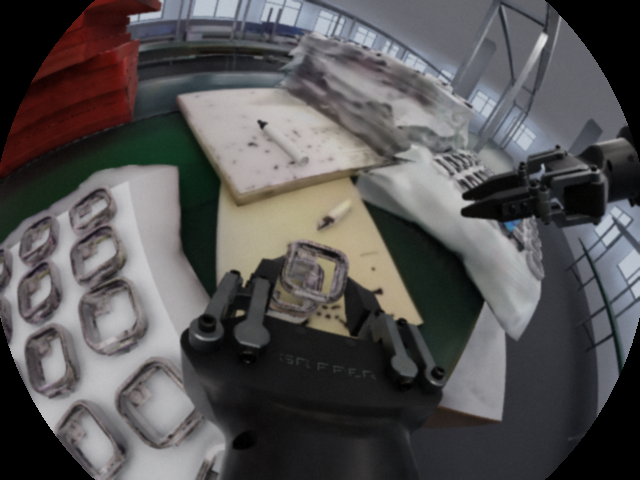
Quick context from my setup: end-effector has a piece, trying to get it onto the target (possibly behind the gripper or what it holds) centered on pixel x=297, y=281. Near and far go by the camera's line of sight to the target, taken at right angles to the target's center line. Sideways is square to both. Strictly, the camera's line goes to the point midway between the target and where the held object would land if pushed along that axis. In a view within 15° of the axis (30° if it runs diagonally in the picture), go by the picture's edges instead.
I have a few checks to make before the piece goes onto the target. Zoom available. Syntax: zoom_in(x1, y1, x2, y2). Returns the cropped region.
zoom_in(230, 180, 380, 330)
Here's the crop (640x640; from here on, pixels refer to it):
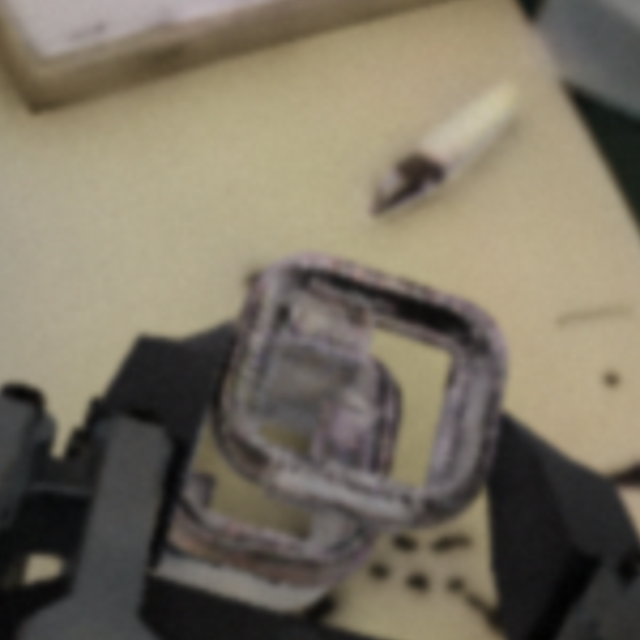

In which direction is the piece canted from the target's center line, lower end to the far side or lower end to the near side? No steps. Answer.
far side

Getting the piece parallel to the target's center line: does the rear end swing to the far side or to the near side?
far side

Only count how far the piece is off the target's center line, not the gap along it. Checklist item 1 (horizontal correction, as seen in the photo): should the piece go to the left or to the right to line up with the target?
Left

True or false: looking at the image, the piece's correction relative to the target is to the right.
False

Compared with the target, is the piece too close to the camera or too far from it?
Too far

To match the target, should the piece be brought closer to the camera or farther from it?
Closer

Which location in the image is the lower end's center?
x=357, y=399

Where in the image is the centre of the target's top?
x=288, y=431

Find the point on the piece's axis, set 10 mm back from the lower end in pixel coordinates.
x=370, y=379

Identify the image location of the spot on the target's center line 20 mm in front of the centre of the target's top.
x=314, y=376

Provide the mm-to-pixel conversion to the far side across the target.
4.6

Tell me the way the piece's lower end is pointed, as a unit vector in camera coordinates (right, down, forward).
[-0.25, 0.47, 0.85]

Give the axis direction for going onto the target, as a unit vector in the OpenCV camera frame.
[-0.30, 0.61, 0.73]

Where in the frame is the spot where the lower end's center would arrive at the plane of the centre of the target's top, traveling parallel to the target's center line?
x=343, y=423
